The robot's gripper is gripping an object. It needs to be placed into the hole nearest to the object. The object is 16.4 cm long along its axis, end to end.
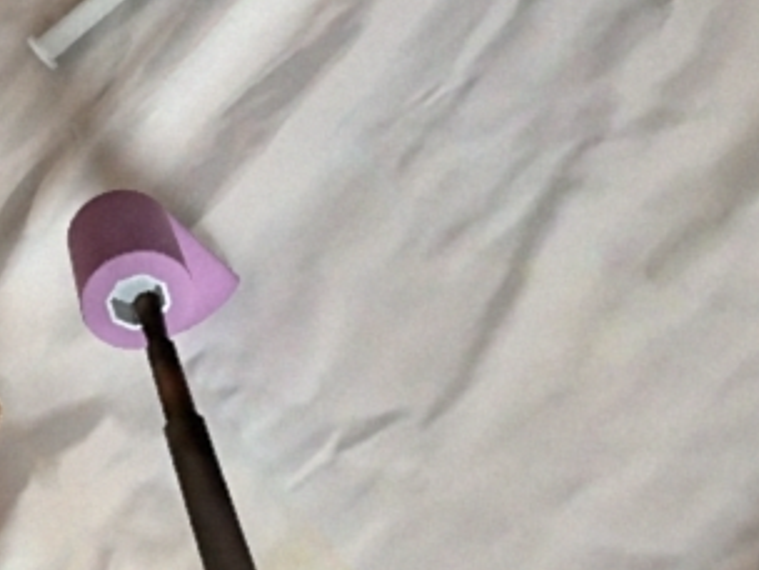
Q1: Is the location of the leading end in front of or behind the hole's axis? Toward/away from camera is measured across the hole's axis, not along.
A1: in front

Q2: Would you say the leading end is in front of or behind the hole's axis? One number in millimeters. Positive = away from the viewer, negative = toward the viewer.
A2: -2.3
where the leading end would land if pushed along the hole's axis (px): x=143, y=292
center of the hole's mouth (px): x=138, y=302
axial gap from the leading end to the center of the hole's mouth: 3.7 mm
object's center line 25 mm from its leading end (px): x=165, y=363
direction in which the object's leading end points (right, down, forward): [-0.26, -0.47, 0.84]

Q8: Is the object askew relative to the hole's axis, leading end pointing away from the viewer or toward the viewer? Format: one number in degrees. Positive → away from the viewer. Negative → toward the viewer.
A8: 0
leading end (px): x=146, y=300
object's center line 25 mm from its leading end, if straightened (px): x=166, y=364
